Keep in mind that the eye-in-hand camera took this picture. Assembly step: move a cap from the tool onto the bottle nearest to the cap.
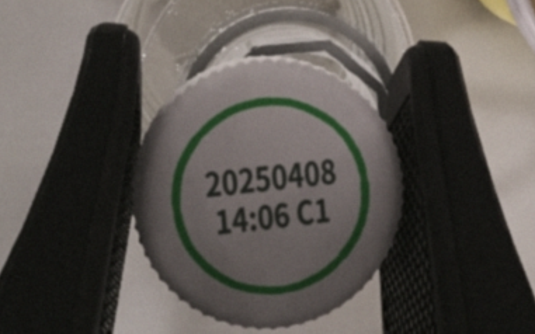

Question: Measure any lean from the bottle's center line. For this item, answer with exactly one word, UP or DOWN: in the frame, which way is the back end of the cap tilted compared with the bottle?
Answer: UP
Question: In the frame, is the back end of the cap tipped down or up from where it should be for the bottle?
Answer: up
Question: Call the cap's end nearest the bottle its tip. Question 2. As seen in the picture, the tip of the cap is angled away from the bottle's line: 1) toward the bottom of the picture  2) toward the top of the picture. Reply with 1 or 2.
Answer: 1
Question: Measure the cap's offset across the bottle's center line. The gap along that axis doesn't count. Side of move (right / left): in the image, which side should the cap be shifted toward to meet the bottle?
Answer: Right
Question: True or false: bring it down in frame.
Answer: False
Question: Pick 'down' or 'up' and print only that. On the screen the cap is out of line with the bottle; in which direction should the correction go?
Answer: up
